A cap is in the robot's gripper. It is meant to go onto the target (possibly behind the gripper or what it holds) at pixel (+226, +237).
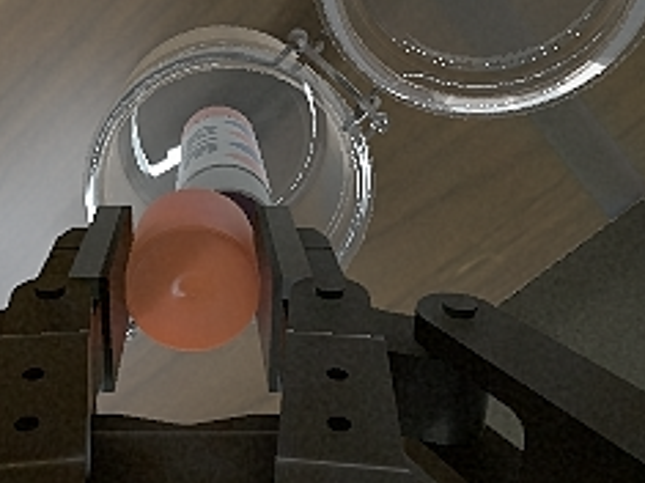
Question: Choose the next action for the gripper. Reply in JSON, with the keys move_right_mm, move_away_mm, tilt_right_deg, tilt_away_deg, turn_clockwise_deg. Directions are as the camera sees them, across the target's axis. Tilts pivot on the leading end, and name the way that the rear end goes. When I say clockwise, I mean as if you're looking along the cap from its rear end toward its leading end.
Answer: {"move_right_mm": 7.5, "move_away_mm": 2.8, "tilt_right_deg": 0, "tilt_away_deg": 0, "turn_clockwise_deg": 0}
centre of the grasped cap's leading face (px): (193, 245)
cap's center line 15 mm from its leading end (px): (193, 272)
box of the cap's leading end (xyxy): [133, 187, 254, 299]
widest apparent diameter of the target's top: 104 px
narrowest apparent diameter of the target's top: 96 px
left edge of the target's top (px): (173, 238)
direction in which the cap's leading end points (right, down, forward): [-0.01, -0.32, 0.95]
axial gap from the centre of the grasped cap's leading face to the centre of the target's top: 11.6 mm
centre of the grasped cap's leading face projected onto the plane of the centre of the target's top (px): (194, 227)
